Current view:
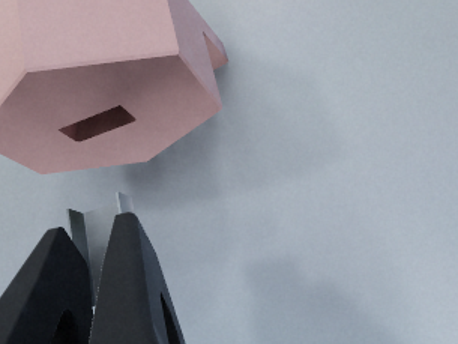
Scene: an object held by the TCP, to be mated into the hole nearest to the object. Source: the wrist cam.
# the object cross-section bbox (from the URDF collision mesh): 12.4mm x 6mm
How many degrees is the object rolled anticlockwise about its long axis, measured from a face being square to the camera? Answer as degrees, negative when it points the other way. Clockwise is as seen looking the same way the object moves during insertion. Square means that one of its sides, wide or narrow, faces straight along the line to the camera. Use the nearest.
30
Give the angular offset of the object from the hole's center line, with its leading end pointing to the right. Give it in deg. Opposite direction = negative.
1
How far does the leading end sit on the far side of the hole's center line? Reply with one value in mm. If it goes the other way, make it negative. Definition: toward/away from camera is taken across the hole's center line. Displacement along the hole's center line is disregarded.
-5
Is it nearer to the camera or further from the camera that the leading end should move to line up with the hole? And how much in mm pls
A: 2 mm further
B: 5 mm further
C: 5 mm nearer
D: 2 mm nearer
B
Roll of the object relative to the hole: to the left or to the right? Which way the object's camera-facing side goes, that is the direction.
Left
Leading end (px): [99, 203]
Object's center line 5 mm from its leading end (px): [102, 227]
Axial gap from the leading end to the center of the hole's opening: 20 mm
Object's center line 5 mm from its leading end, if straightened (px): [103, 226]
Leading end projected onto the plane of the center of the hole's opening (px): [85, 115]
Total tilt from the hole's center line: 2 degrees
